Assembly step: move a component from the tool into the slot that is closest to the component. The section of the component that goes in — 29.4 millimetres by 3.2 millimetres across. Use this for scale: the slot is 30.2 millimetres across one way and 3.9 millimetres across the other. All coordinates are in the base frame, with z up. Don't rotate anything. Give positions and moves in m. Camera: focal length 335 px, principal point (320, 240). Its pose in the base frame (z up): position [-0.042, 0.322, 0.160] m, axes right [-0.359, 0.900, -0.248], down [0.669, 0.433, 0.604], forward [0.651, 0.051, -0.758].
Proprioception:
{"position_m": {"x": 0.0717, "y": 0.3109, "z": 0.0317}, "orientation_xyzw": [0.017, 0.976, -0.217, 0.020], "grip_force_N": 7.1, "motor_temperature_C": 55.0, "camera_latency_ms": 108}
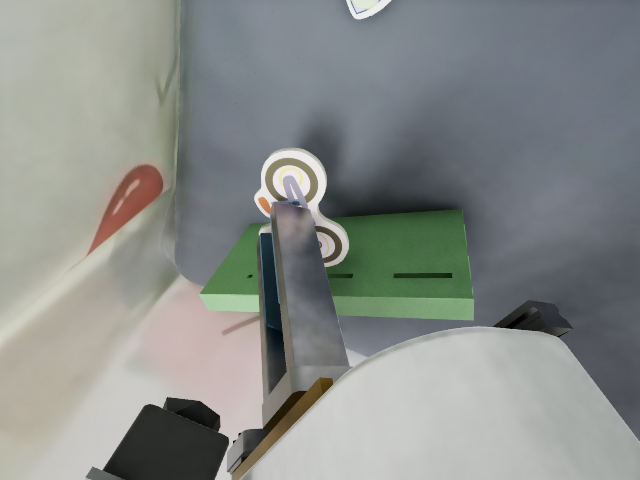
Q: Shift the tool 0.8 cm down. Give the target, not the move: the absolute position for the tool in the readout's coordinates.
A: {"x": 0.0717, "y": 0.3109, "z": 0.0237}
